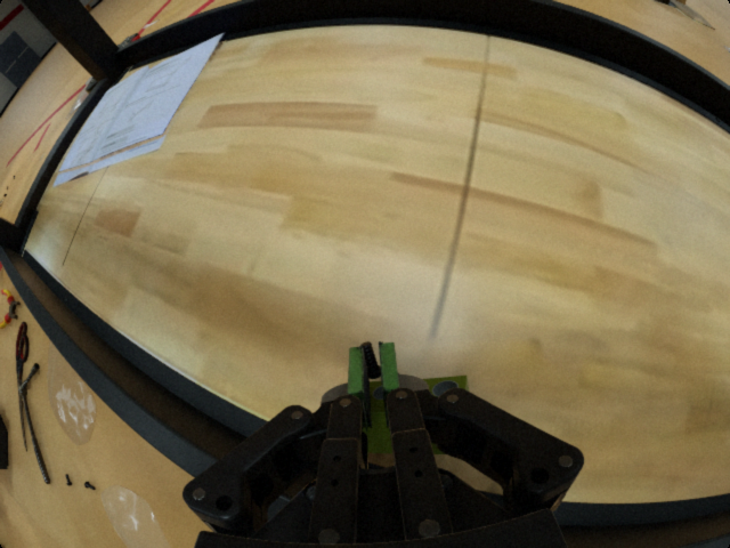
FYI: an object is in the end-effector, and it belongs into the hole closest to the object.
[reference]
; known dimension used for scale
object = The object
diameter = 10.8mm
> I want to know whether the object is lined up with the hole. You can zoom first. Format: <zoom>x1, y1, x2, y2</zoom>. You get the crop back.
<zoom>320, 310, 440, 430</zoom>
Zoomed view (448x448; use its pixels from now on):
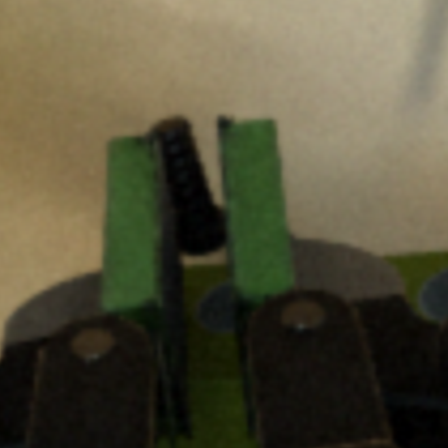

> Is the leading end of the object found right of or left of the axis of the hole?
Left

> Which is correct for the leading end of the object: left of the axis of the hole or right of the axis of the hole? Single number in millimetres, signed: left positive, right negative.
2
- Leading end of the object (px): (207, 246)
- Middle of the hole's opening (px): (240, 303)
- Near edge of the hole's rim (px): (248, 327)
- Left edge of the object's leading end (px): (174, 256)
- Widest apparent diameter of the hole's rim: 88 px
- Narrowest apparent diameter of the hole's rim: 49 px
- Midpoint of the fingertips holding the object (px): (197, 190)
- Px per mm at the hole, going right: 6.9
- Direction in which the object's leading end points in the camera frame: [0.28, 0.95, 0.14]
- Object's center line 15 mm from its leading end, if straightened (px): (178, 157)
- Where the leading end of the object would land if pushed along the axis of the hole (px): (226, 305)
